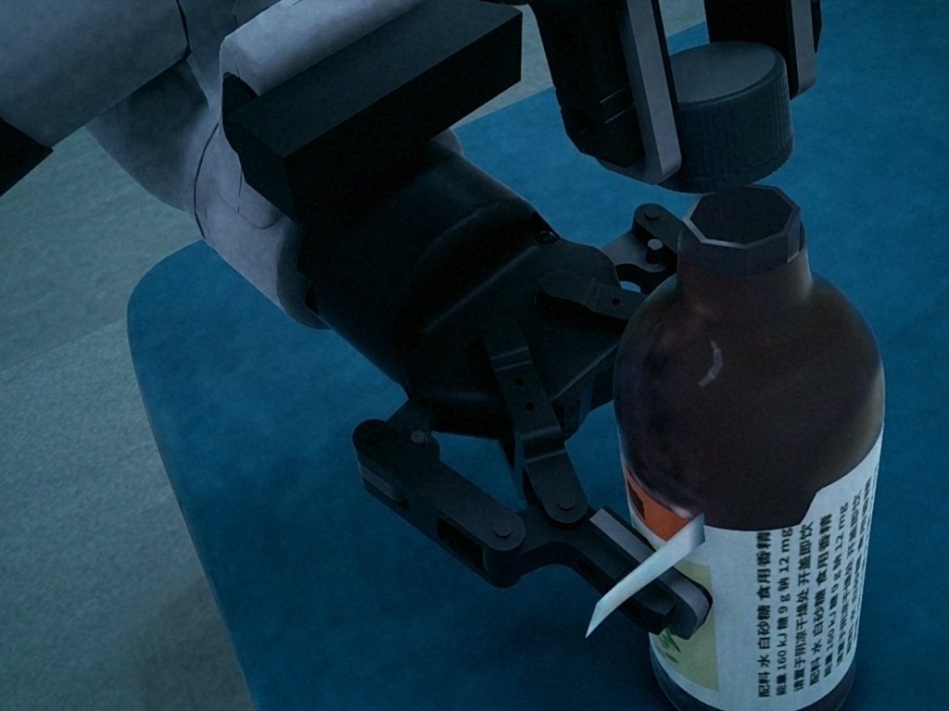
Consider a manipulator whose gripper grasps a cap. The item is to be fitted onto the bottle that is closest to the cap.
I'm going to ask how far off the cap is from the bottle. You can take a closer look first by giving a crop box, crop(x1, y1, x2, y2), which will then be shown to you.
crop(570, 10, 870, 310)
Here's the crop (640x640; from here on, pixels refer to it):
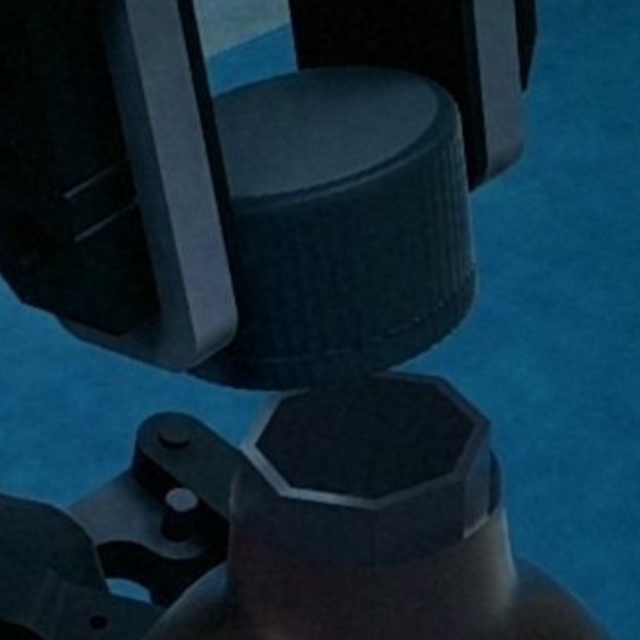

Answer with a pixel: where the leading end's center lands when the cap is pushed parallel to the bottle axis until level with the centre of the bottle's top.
(321, 435)

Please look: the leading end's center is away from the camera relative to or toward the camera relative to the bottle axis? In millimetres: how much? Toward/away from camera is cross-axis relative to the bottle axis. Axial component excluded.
0 mm

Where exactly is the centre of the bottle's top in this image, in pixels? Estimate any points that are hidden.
(363, 435)

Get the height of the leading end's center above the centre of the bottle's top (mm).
15

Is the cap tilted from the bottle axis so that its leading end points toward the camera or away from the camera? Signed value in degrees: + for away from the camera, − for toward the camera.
-5

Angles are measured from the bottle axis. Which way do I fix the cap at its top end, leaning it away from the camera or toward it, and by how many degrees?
Toward the camera, 5°

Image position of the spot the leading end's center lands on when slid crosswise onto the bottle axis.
(360, 311)

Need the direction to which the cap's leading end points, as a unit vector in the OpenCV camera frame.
[0.26, 0.77, 0.58]

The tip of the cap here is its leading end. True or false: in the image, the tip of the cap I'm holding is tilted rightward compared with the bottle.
True

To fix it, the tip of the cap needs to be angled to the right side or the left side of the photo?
It needs to be angled to the left side.

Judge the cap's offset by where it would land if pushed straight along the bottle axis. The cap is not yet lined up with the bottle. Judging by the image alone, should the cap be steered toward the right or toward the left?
Toward the right

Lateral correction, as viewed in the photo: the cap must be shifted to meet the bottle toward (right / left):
Right

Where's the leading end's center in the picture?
(316, 312)

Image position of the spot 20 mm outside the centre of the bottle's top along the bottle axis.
(359, 262)
